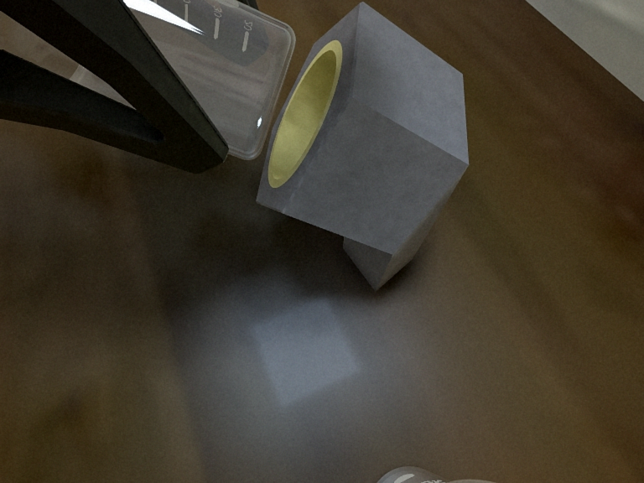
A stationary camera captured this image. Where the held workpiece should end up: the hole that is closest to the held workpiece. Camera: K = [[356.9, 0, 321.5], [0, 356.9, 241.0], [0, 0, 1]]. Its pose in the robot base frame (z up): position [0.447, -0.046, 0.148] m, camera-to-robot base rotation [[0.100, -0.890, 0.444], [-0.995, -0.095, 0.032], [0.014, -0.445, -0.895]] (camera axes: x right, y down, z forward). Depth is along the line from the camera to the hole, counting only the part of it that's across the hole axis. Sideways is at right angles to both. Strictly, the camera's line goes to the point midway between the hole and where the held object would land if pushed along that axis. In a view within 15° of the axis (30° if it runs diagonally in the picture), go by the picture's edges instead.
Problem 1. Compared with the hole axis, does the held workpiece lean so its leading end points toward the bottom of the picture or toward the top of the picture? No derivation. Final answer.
Up

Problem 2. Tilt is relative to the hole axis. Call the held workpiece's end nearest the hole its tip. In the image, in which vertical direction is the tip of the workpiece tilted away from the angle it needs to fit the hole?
Up

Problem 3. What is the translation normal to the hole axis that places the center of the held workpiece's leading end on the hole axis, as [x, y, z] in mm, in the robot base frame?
[1.1, 1.2, -2.2]

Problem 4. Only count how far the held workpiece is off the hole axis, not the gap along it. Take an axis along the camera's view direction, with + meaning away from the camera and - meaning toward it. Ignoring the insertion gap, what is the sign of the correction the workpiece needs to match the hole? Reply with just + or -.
+

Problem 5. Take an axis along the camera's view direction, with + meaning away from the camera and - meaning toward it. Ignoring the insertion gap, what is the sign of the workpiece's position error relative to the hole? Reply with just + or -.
-

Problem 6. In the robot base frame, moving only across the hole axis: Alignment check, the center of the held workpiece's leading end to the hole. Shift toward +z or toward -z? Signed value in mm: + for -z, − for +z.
2.2

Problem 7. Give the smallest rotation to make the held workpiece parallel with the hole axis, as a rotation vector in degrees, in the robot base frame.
[11, -2, 4]

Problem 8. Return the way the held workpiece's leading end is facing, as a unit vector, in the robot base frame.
[-0.08, -0.94, -0.33]

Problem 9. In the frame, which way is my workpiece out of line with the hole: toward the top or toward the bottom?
top

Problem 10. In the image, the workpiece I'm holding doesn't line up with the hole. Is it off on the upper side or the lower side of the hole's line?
upper

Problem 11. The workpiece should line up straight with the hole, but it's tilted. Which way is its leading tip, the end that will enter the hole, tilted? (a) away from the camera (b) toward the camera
b

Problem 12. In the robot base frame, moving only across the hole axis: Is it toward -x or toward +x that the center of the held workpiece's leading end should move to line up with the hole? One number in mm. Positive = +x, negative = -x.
1.1

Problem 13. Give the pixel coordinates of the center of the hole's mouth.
[300, 116]

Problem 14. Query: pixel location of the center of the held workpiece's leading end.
[277, 101]

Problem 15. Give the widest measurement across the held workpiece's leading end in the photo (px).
131 px

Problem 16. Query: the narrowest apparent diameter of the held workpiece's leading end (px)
1 px

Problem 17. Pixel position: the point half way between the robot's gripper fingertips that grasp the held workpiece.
[238, 103]

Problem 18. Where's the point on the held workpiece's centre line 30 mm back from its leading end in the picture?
[180, 60]

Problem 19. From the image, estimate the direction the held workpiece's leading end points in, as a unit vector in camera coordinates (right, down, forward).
[0.93, 0.30, 0.23]

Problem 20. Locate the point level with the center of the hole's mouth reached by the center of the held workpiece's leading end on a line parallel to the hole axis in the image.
[303, 114]

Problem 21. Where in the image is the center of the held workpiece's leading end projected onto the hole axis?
[275, 103]
